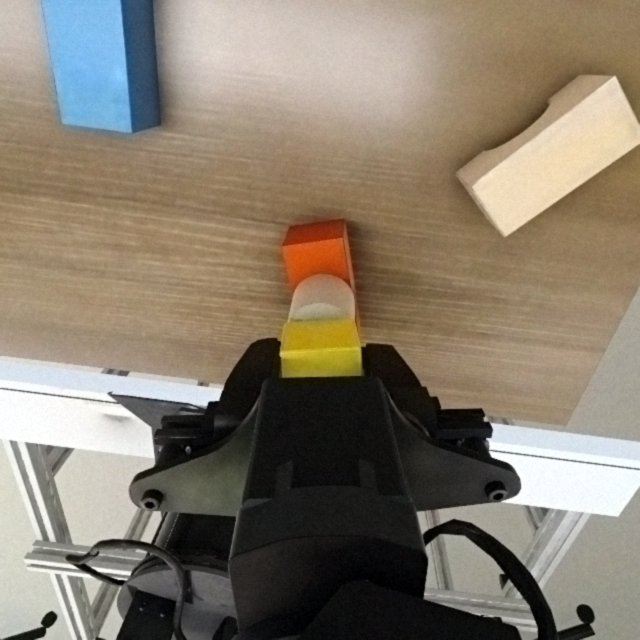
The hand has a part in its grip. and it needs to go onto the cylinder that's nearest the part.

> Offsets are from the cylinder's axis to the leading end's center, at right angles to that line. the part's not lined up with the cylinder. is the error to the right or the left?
to the right
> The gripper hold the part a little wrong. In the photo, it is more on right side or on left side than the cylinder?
Right side
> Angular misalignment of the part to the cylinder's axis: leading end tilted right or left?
left
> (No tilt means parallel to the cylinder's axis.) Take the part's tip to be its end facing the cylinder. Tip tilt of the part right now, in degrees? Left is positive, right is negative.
+3.0°
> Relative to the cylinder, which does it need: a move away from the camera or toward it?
toward
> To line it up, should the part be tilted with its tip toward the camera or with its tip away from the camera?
Tilt it 9.6° with its tip toward the camera.
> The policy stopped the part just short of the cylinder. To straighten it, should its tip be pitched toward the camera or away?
Its tip should be pitched toward the camera.
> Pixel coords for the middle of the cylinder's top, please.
(320, 334)
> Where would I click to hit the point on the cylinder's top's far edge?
(317, 362)
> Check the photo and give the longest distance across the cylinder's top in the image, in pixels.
70 px
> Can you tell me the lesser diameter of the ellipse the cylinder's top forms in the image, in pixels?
59 px
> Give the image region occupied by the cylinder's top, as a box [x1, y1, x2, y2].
[285, 303, 354, 362]
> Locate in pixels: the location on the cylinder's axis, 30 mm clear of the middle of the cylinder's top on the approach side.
(315, 377)
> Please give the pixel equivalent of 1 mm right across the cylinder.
2.3
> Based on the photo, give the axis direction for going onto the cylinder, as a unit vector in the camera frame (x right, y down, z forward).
[0.06, -0.50, 0.87]
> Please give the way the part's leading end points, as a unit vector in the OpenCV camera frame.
[-0.01, -0.35, 0.94]
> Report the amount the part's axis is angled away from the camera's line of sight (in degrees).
24.8 deg
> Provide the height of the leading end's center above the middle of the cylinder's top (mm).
4.1 mm
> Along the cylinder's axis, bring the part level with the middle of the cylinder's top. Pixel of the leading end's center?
(321, 346)
